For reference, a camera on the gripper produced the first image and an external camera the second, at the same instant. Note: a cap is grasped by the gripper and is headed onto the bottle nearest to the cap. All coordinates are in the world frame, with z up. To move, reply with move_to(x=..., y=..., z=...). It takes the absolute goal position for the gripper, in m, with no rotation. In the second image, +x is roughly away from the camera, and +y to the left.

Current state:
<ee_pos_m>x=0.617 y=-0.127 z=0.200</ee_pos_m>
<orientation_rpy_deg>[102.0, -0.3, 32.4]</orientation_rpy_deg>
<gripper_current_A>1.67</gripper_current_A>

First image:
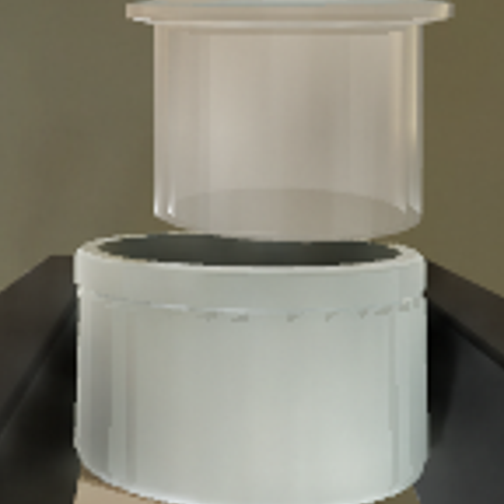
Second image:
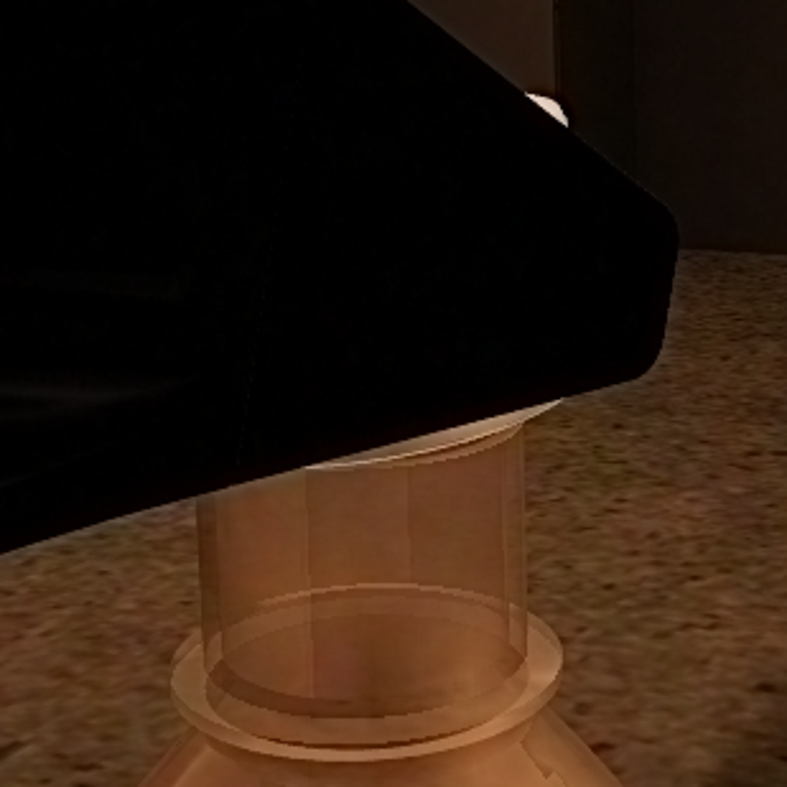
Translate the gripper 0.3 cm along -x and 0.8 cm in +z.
move_to(x=0.614, y=-0.127, z=0.208)
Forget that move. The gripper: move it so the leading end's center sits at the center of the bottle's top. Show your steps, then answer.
Now at x=0.617 y=-0.127 z=0.200
Move by x=0.003 y=0.002 z=-0.004
x: 0.617 + 0.003 = 0.620
y: -0.127 + 0.002 = -0.125
z: 0.200 - 0.004 = 0.196
Answer: move_to(x=0.620, y=-0.125, z=0.196)
